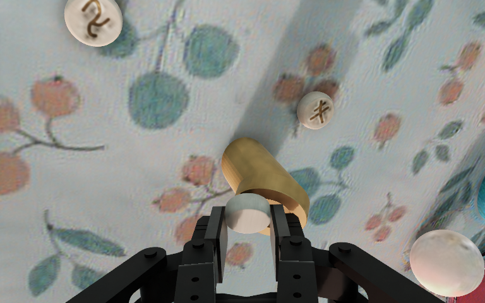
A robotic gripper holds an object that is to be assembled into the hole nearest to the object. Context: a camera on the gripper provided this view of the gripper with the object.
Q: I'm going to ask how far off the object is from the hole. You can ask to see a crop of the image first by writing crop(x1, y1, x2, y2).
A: crop(170, 120, 330, 280)
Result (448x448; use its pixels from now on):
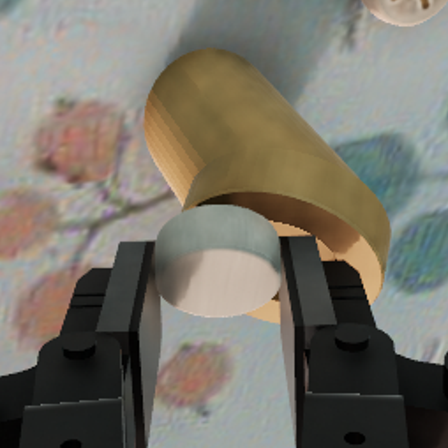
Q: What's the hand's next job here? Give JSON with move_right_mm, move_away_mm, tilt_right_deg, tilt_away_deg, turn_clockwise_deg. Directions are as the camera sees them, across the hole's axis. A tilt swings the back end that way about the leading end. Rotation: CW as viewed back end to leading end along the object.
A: {"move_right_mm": 12.2, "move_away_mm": 9.1, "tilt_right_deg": -16, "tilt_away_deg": 1, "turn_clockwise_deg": 0}
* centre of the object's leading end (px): (217, 240)
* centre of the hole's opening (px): (276, 263)
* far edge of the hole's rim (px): (264, 298)
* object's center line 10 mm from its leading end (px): (218, 284)
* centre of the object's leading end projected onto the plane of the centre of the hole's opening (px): (224, 217)
